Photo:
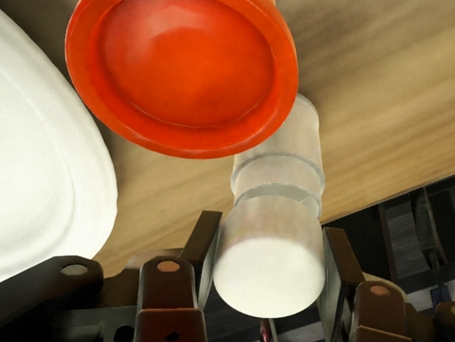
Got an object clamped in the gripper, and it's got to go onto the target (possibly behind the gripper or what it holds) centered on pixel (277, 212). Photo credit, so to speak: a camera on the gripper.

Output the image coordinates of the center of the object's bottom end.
(271, 236)
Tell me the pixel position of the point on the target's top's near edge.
(278, 182)
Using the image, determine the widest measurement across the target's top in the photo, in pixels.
89
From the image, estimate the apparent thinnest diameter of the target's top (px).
55
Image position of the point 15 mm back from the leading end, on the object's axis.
(269, 269)
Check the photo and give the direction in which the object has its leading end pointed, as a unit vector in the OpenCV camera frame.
[-0.03, -0.51, 0.86]
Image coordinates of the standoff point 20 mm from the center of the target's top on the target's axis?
(276, 264)
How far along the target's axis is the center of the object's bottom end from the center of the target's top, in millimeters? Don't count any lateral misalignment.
9 mm
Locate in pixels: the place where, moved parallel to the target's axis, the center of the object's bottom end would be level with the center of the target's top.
(272, 214)
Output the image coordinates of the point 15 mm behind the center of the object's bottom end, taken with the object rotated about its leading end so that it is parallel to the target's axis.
(270, 277)
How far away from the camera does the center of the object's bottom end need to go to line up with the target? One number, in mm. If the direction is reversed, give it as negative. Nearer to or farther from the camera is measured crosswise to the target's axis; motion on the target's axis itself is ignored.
-2
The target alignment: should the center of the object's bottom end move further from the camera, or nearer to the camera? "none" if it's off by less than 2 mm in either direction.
none
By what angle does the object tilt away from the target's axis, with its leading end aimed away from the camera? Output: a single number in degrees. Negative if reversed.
15.0
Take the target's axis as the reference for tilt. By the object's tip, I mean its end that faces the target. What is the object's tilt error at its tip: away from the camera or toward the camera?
The tip is off by 15.0° away from the camera.
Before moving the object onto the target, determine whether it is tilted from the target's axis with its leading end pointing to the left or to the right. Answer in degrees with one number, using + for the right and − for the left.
1.1
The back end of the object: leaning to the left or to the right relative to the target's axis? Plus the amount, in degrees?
1.1° left
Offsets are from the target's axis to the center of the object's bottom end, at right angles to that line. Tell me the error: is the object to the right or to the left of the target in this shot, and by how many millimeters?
To the left, 2 millimeters
